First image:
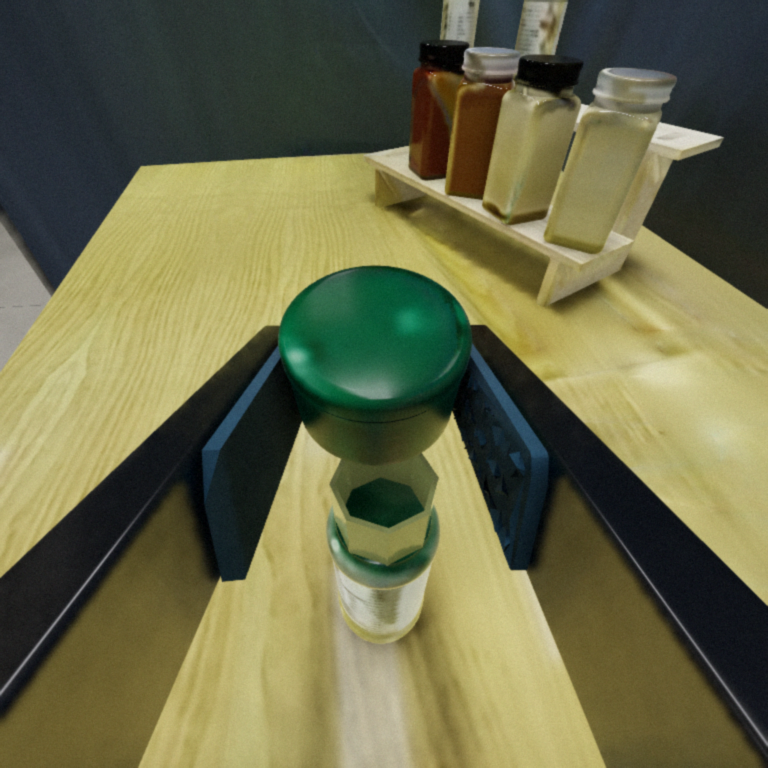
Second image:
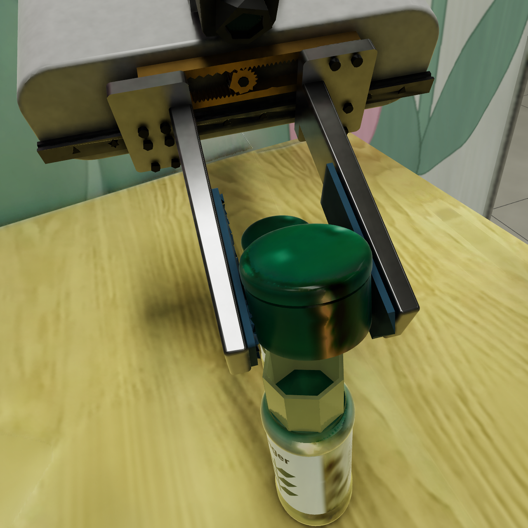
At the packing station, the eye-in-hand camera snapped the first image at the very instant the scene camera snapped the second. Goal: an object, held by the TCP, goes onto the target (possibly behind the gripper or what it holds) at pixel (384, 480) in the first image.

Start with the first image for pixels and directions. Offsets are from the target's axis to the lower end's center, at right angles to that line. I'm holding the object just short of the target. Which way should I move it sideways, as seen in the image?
Right.
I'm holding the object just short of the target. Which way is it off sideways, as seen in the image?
Left.
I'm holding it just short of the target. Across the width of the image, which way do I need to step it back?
To the right.
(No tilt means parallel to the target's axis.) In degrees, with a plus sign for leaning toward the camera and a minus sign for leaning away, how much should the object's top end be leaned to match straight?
-8.8°
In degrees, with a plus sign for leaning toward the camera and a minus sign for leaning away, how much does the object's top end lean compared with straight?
+8.8°
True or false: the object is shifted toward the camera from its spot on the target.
False
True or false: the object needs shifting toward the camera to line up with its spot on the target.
True
